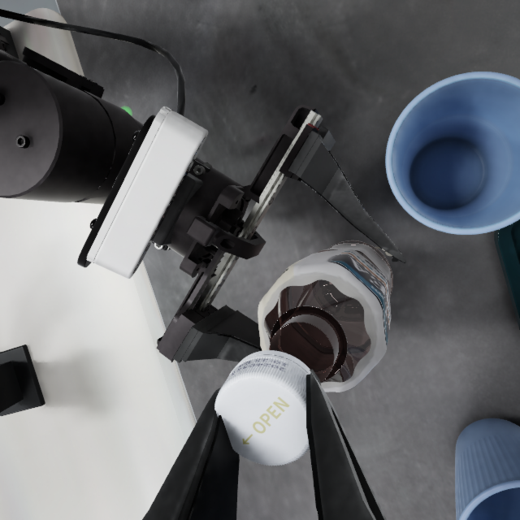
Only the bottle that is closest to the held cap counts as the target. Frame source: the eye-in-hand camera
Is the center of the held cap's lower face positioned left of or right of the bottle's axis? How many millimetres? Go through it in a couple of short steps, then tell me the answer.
Leading end at (275, 393), bottle at (300, 354)
Gap along the axis ≈ 25.5 mm
Pushed straight on, it lands at (293, 367)
Its miss has a component of 7.7 px left
Scale that way ≈ 2.67 px/mm
Offset = 7.7 / 2.67 = 2.9 mm
Answer: left, 2.9 mm
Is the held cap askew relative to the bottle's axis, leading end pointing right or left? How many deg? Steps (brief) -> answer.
Leading end at (275, 393)
10 mm back along its center line: (267, 411)
If it were straight, that would be at (266, 406)
The difference has a component of 0.8 px right
At about 3.31 px/mm, that's 0.8 / 3.31 = 0.2 mm
Its tail end leans asin(0.2 / 10) = 1° that way, so its leading end points left
Answer: left, 1 degree
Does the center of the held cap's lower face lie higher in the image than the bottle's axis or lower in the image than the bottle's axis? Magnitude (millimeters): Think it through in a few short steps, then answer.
Leading end at (275, 393), bottle at (300, 354)
Gap along the axis ≈ 25.5 mm
Pushed straight on, it lands at (293, 367)
Its miss has a component of 13.2 px down in the image
Scale that way ≈ 2.64 px/mm
Offset = 13.2 / 2.64 = 5.0 mm
Answer: lower, 5.0 mm
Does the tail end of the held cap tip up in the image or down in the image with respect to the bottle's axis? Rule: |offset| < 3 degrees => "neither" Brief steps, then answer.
Leading end at (275, 393)
10 mm back along its center line: (267, 411)
If it were straight, that would be at (266, 406)
The difference has a component of 4.9 px down in the image
At about 3.28 px/mm, that's 4.9 / 3.28 = 1.5 mm
Its tail end leans asin(1.5 / 10) = 9° that way, so its leading end points up in the image
Answer: down
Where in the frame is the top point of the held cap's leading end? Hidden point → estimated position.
(273, 349)
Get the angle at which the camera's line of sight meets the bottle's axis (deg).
21 degrees
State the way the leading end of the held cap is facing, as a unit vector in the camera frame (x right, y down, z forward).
[0.27, -0.24, 0.93]
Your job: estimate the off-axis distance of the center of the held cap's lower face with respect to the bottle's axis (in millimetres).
5.8 mm
